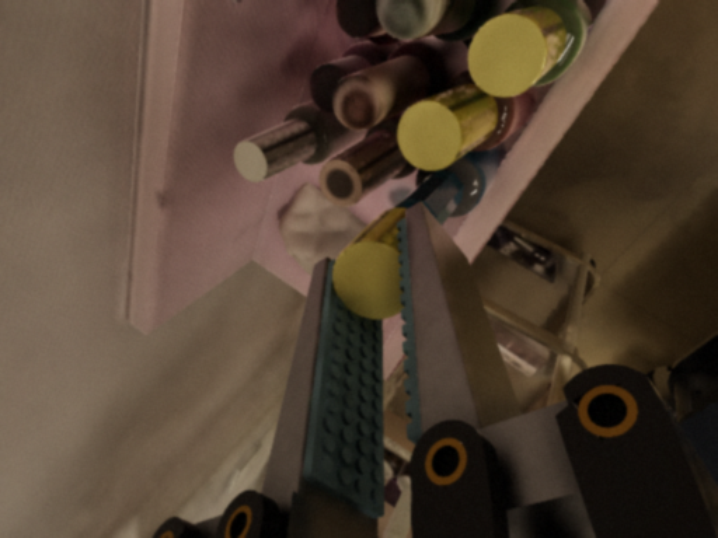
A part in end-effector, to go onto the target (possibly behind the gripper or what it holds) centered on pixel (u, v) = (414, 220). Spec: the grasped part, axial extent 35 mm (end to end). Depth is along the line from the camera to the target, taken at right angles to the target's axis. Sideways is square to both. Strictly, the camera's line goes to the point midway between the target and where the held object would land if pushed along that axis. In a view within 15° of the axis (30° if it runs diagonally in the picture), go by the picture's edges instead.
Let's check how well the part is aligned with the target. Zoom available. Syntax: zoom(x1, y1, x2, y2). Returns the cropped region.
zoom(310, 120, 490, 300)
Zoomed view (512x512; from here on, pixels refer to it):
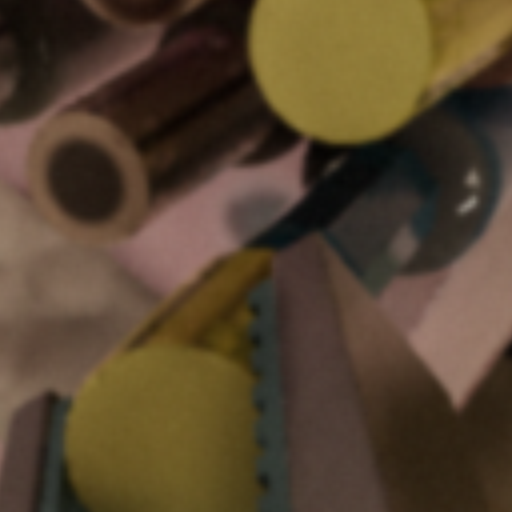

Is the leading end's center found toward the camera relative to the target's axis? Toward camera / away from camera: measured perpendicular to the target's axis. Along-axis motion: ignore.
Yes

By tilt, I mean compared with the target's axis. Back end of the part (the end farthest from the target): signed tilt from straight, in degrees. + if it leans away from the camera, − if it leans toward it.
-14°

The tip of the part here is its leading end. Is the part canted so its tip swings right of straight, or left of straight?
Left

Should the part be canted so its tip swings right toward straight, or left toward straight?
Right

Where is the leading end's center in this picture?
[260, 343]

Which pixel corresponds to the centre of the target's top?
[298, 285]

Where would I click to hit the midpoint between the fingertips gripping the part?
[230, 428]

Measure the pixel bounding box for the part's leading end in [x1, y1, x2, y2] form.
[166, 248, 357, 435]

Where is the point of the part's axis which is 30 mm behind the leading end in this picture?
[191, 439]

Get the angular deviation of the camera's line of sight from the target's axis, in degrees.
31 deg

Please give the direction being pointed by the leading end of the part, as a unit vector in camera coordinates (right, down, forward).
[0.28, -0.33, 0.90]

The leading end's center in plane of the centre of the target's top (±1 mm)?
No

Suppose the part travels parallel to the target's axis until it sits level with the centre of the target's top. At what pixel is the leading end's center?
[316, 282]

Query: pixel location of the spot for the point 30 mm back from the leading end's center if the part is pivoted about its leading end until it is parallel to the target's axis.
[132, 481]

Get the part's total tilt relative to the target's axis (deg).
15 deg
